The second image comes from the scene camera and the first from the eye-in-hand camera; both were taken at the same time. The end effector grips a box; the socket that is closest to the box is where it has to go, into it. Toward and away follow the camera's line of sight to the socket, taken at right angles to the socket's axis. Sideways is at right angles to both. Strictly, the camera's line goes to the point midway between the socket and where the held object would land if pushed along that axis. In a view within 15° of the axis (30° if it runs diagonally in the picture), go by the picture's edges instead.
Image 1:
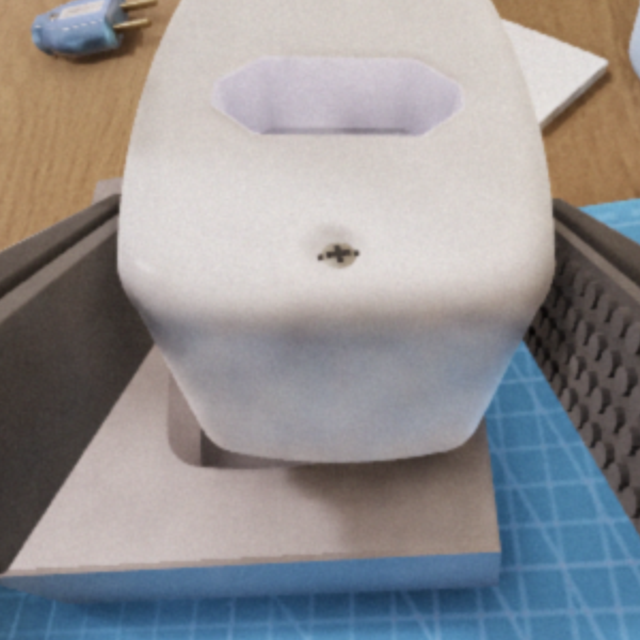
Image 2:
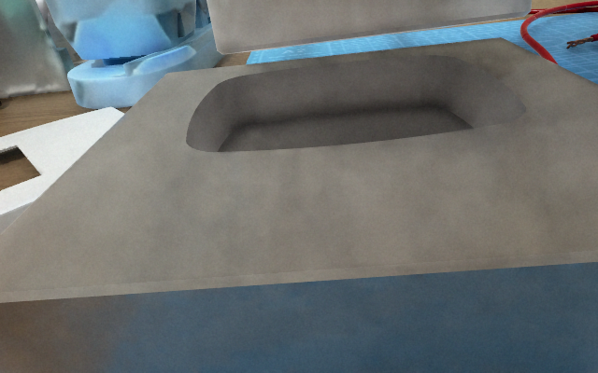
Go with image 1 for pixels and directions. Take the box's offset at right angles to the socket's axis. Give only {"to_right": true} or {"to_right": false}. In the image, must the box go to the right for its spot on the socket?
{"to_right": false}
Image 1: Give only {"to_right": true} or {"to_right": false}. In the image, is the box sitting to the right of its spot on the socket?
{"to_right": true}
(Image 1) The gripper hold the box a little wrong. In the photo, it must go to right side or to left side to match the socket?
Left side
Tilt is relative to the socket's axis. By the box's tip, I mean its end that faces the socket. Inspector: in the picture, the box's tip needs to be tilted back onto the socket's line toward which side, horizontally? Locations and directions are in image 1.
Right
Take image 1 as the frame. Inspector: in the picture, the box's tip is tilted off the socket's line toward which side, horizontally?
Left
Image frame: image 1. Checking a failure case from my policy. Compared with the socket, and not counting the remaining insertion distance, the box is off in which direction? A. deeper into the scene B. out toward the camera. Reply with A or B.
B
